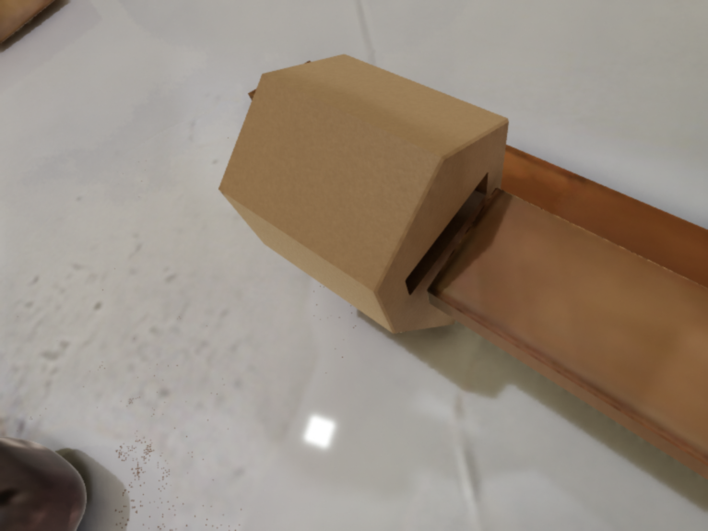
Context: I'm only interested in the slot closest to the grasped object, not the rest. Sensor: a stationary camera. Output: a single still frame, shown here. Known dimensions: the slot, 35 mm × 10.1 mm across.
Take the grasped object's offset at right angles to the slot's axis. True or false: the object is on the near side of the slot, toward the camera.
False

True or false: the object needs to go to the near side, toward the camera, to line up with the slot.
True
